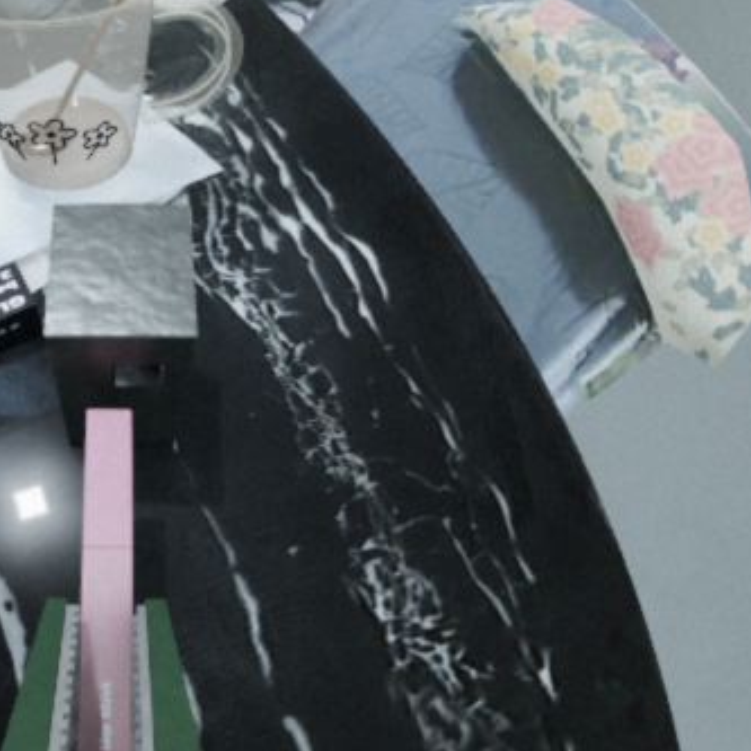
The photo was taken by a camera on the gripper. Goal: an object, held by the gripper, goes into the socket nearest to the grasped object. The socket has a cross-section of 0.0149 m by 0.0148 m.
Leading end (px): (108, 420)
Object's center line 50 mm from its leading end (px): (107, 582)
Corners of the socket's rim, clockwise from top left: (111, 364), (163, 364), (161, 386), (112, 386)
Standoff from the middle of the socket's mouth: 12 mm
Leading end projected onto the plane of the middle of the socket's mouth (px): (109, 382)
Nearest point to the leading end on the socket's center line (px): (137, 414)
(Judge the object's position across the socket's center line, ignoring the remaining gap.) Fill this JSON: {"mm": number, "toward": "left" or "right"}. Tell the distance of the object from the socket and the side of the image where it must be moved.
{"mm": 8, "toward": "right"}
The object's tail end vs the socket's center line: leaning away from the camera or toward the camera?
Toward
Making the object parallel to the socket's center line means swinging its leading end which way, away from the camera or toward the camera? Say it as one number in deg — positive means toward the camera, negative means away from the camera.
10
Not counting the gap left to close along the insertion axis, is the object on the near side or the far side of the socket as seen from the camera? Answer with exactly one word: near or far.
far
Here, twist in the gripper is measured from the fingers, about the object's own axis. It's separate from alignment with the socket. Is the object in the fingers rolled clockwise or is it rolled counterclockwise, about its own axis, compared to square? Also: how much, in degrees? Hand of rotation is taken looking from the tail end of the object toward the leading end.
Clockwise, 1°
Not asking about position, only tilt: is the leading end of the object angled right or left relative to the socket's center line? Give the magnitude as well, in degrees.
Left, 1°
